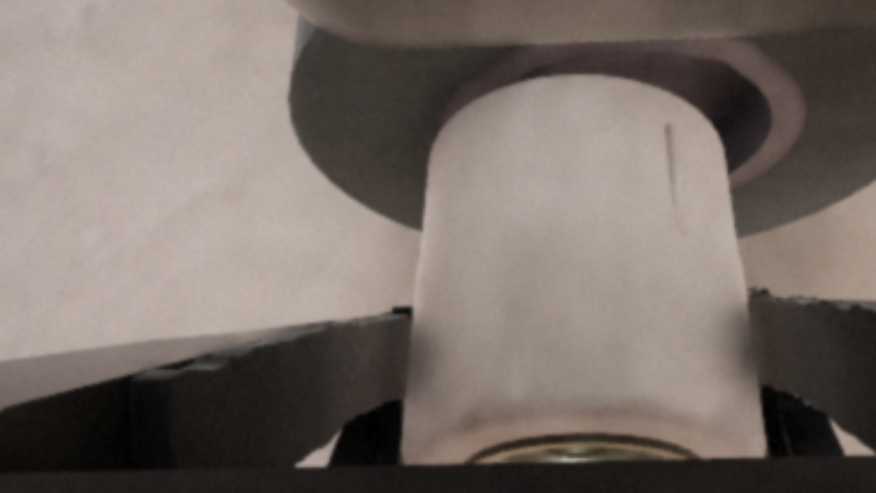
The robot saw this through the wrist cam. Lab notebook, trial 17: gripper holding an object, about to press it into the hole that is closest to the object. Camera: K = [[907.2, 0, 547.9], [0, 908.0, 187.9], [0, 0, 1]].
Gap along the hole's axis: 4.2 mm
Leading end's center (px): (576, 166)
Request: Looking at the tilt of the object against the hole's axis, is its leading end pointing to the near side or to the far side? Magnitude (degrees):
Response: Far side, 7°
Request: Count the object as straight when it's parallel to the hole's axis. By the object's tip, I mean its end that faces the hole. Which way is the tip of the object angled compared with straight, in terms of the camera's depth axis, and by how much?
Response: Away from the camera, 7°
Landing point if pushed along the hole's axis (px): (575, 140)
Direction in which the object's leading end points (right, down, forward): [0.00, -0.83, 0.55]
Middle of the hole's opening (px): (618, 138)
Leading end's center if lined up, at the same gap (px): (619, 164)
